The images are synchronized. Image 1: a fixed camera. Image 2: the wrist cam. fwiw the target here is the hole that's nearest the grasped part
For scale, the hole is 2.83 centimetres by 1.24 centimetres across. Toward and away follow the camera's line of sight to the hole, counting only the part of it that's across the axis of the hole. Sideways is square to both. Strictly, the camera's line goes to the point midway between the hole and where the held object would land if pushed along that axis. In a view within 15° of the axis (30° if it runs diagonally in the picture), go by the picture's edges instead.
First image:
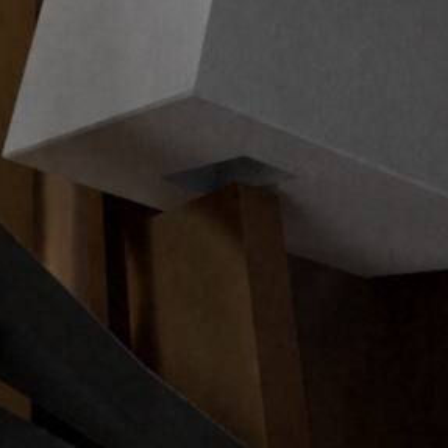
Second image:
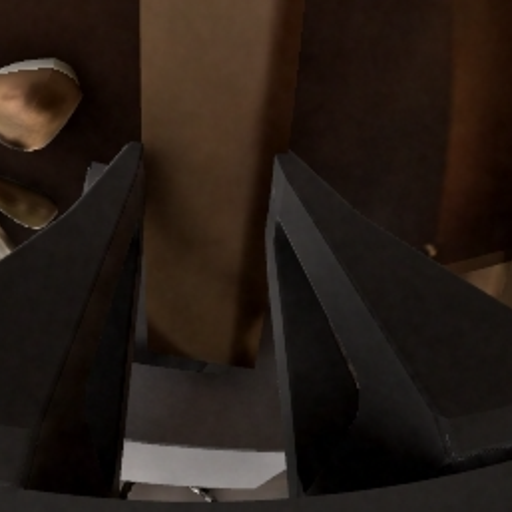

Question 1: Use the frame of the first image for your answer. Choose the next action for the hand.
Tilt the grasped part's tail end 15.7° left and 7.4° away from the camera, pivoting on its leading end. Roll it 13.6° counterclockwise, as seen from its tail end. Shift the grasped part 3.5 mm right and 4.3 mm toward the camera. Then guide it straight in.
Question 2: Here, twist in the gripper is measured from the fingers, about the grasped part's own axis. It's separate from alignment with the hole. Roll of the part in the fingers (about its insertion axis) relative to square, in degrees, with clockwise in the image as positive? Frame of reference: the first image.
12.4°
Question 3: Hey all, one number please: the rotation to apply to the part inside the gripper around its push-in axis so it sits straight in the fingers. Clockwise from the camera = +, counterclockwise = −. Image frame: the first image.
-12.4°
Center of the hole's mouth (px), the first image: (226, 177)
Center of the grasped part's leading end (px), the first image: (200, 212)
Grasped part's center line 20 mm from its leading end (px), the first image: (210, 320)
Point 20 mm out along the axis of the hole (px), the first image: (205, 287)
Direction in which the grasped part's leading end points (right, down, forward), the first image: [-0.15, -0.88, 0.45]
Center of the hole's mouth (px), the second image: (178, 349)
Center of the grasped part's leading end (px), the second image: (204, 343)
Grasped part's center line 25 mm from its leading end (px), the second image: (209, 278)
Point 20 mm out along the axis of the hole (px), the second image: (200, 312)
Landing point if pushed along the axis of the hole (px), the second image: (198, 353)
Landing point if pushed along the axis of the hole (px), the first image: (206, 180)
